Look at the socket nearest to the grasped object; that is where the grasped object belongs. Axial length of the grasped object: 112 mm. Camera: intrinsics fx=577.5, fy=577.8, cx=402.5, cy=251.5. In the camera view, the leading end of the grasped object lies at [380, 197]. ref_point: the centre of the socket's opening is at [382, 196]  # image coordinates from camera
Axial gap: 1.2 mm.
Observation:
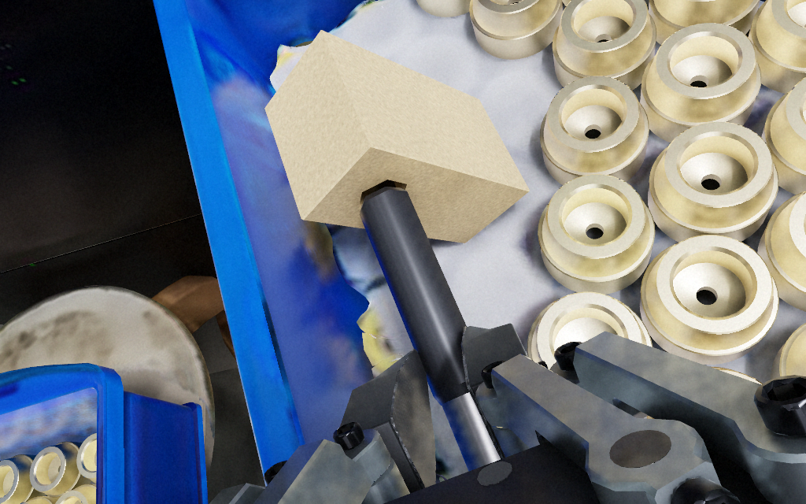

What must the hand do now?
Tilt the grasped object's rear end 8 deg nearer to the camera, pivoting on its leading end. Shift the grasped object 0.7 mm to the right and 1.9 mm further from the camera. Then push it straight in.

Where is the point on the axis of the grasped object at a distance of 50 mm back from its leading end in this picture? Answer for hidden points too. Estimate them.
[442, 343]

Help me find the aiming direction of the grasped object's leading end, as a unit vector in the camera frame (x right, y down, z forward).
[-0.37, -0.88, 0.30]

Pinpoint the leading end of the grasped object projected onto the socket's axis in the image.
[383, 199]

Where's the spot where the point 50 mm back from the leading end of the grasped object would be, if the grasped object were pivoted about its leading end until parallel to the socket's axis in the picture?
[438, 338]

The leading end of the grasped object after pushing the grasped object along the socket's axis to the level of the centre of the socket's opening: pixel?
[379, 194]
